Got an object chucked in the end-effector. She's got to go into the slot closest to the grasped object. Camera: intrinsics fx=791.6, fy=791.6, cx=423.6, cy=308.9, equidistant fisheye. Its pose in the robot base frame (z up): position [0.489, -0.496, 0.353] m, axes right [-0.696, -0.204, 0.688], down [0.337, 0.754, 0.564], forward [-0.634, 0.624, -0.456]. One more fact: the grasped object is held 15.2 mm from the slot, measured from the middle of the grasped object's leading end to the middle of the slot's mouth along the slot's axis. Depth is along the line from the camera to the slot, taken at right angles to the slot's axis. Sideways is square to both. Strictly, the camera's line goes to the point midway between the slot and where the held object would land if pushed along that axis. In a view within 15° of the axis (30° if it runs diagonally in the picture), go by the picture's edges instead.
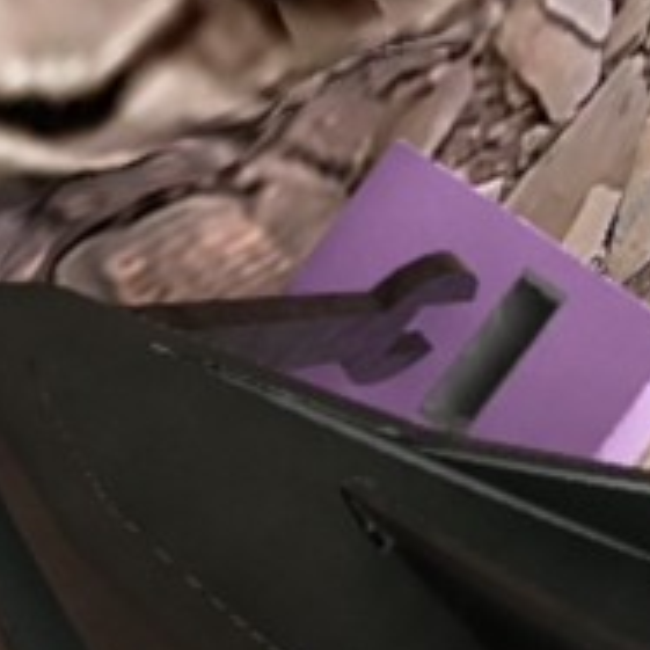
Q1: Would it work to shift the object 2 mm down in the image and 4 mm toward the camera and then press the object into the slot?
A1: No. Tilt the object's back end 19 deg up in the image, pivoting on its leading end. Roll it 11 deg counterclockwise, as seen from its back end. Then make that move, and push it straight in.
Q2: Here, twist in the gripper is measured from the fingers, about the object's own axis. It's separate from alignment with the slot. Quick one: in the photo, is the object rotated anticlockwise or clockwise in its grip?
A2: It's rotated clockwise in its grip.
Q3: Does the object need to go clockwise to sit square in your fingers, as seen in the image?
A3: No
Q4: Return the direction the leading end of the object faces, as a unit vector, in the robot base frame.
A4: [-0.93, 0.36, -0.02]
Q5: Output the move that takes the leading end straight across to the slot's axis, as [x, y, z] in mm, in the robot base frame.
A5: [0.8, 0.9, 3.8]
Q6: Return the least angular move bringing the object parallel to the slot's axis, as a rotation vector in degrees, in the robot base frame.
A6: [1, 1, -19]
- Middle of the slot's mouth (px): (491, 355)
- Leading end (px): (445, 316)
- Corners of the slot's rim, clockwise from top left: (521, 274), (561, 303), (459, 436), (423, 405)
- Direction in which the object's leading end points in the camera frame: [0.56, -0.05, 0.83]
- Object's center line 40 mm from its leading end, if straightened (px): (306, 232)
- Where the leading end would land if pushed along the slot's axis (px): (479, 336)
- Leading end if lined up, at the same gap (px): (458, 336)
